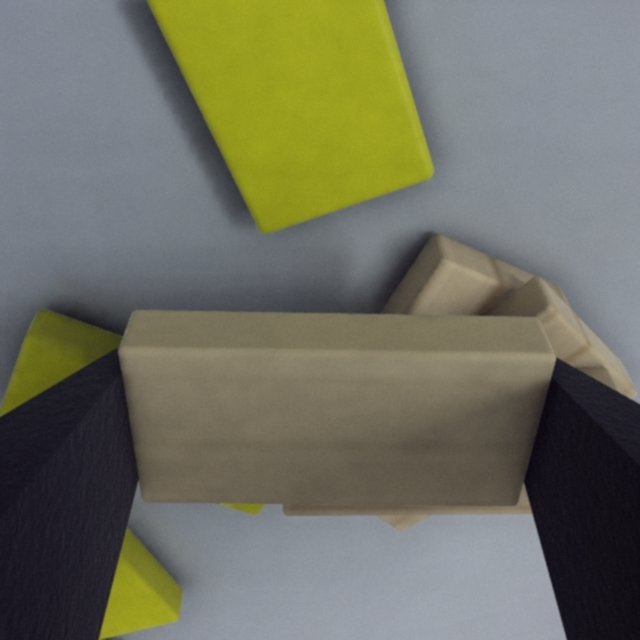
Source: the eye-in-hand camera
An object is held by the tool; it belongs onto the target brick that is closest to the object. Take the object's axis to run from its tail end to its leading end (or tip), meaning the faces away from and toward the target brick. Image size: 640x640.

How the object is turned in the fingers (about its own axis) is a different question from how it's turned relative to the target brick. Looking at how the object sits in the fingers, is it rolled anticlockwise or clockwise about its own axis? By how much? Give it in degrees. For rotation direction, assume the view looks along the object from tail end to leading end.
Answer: 0°
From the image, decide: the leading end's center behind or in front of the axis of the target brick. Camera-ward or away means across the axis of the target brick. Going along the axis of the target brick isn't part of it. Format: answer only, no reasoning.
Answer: In front
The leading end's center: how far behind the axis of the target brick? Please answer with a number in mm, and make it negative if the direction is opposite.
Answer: -17.7
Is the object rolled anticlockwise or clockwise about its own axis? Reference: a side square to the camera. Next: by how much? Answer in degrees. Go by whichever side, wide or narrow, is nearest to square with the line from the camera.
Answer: Clockwise, 4°
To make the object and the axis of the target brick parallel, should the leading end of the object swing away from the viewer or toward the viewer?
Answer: Toward
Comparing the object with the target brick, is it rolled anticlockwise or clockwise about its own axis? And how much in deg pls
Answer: 0°
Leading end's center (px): [332, 390]
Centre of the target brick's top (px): [445, 465]
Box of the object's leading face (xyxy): [131, 307, 539, 462]
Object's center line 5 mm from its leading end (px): [334, 423]
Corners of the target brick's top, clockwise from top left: [279, 404], [630, 403], [587, 517], [281, 519]
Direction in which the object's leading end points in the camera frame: [-0.01, -0.56, 0.83]
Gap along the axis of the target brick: 3.2 mm
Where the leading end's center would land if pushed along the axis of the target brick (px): [331, 371]
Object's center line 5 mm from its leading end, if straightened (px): [334, 425]
